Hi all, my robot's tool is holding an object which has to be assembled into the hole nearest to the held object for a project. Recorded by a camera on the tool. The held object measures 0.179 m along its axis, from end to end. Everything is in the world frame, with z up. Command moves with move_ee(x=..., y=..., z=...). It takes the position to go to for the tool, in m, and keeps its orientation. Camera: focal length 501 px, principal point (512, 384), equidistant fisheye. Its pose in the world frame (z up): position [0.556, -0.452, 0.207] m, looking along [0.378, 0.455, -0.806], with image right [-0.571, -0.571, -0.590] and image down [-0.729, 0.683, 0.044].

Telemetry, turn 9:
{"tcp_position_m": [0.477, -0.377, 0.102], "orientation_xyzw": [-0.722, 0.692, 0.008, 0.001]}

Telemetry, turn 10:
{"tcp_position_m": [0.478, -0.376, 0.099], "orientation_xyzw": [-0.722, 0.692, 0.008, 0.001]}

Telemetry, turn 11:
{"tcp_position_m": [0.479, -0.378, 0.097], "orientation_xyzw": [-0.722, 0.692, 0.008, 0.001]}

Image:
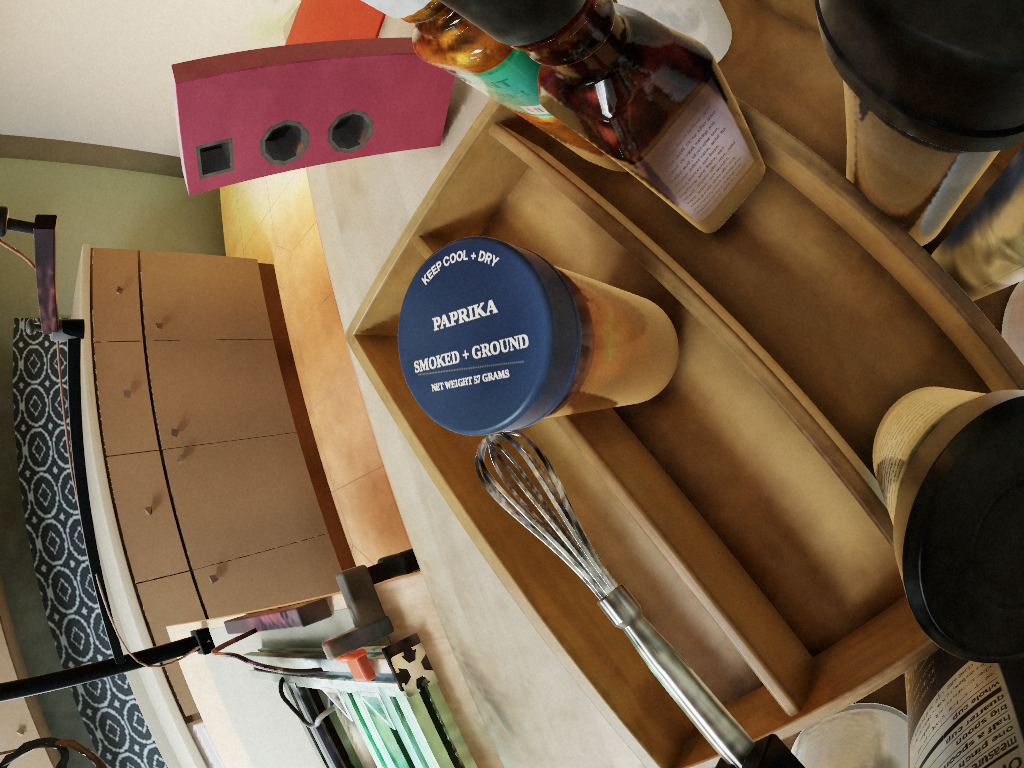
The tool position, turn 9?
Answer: [0.477, -0.377, 0.102]
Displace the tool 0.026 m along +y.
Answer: move_ee(x=0.479, y=-0.352, z=0.097)
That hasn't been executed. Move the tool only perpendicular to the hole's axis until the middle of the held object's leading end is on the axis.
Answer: move_ee(x=0.479, y=-0.376, z=0.096)
